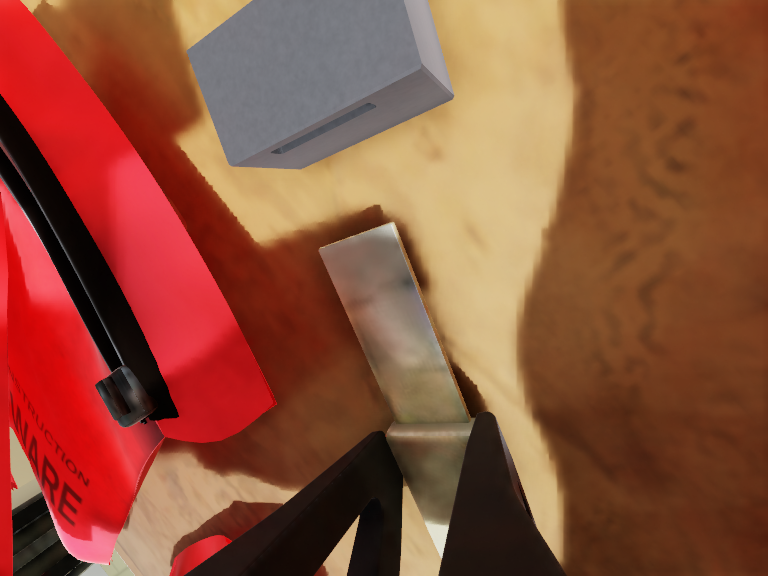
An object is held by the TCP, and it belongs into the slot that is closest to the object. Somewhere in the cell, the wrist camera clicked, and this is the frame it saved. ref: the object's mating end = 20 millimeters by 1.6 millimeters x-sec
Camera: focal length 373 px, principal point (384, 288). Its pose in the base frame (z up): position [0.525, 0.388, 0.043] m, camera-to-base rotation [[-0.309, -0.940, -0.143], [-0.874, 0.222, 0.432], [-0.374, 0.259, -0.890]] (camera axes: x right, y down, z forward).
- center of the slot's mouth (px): (321, 130)
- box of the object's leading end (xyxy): [317, 220, 393, 249]
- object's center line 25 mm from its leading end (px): (396, 338)
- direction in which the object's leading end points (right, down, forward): [-0.37, -0.90, -0.23]
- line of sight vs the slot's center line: 74°
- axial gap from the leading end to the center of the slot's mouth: 20.0 mm
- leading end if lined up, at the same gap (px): (355, 234)
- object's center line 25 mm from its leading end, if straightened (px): (389, 344)
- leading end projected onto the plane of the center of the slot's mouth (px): (321, 141)
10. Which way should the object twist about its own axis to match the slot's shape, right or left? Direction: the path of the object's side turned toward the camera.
right
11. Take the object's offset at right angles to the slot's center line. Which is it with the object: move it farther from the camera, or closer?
Move it closer to the camera, 7.3 mm.
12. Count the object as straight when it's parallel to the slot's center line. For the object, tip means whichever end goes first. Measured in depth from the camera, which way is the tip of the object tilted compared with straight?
Toward the camera
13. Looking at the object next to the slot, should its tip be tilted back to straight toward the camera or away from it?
Its tip should be tilted back away from the camera.
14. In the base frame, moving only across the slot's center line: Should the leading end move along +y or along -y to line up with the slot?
-y
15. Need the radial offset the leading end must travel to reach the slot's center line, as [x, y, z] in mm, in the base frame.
[0.0, -3.8, 6.2]
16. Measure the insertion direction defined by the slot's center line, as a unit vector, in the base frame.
[1.00, 0.00, 0.00]
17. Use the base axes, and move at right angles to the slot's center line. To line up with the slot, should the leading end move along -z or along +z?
+z
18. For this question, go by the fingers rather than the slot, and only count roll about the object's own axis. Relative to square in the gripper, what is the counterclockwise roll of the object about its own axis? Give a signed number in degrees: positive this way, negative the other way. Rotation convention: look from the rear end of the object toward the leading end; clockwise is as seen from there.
+12
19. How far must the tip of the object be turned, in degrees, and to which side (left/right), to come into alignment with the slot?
4 degrees, right
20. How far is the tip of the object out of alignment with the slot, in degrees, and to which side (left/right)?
4 degrees, left
